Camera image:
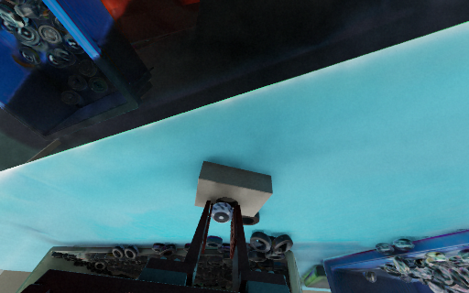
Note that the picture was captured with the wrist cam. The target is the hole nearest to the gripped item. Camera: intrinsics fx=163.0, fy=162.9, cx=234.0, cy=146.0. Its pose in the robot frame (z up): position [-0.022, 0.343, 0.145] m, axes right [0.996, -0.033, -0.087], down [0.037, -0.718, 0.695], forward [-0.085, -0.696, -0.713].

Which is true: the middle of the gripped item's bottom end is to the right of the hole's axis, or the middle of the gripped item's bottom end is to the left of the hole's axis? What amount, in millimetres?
3.9 mm left

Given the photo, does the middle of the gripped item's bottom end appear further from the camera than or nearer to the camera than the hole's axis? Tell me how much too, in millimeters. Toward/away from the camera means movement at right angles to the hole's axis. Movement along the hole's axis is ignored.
Unclear from this view: probably between 4.0 mm nearer and 6.0 mm further. A closer look or another angle would help.

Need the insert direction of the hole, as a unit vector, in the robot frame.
[0.00, 0.00, -1.00]

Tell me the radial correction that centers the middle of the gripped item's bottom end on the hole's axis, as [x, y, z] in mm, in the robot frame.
[4.3, 3.2, 0.0]

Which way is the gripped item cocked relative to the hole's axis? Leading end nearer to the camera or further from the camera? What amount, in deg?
15.5 degrees further

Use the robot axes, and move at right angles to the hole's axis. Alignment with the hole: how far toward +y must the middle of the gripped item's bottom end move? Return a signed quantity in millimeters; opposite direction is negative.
3.2

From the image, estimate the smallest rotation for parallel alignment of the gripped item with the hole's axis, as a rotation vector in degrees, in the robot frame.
[15, -3, 0]

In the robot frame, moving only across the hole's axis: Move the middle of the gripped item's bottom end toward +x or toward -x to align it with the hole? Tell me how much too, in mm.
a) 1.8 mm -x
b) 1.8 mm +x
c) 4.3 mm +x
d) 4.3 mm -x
c
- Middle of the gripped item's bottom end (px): (222, 207)
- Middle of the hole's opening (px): (226, 202)
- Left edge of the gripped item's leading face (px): (213, 206)
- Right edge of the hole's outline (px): (238, 204)
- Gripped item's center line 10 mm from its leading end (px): (221, 216)
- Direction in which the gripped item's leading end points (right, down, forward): [0.04, -0.48, 0.87]
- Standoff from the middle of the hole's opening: 4.3 mm
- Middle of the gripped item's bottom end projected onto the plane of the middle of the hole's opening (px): (223, 204)
